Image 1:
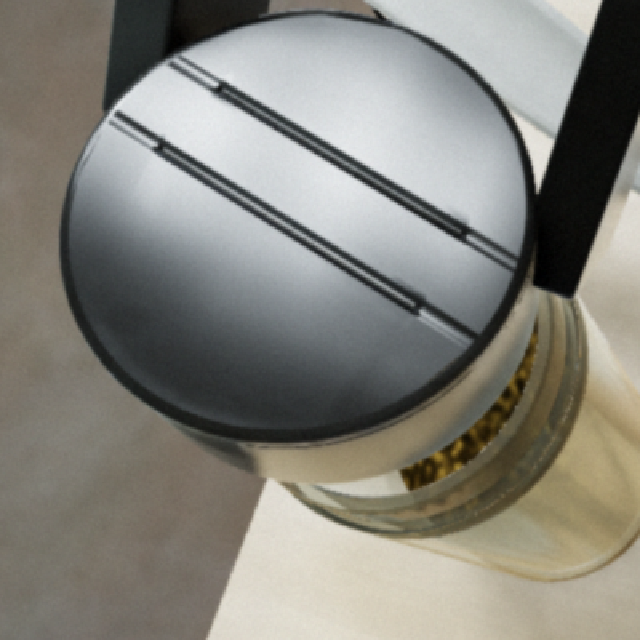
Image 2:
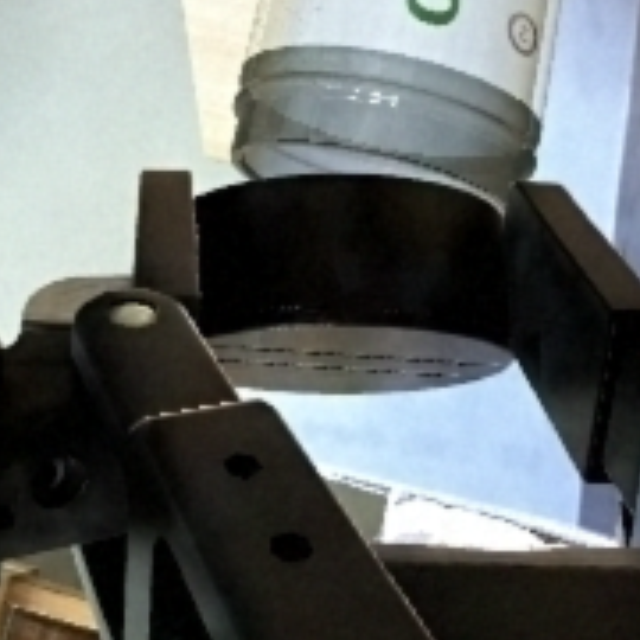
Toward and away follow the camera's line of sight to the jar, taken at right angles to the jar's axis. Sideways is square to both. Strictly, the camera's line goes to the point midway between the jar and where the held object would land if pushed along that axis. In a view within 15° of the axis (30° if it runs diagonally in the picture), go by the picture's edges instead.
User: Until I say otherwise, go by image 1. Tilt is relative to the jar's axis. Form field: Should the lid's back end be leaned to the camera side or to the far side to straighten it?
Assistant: The back end should be leaned 10° to the far side.
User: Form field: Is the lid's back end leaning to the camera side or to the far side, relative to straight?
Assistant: The back end leans 10° to the camera side.
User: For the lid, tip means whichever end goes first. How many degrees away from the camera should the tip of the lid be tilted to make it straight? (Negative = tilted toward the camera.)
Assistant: -10°
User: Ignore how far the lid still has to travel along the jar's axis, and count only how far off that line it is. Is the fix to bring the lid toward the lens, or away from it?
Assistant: Toward the lens, 5 mm.
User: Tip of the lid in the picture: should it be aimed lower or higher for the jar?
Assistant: higher
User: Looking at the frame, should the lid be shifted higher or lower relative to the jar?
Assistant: Lower
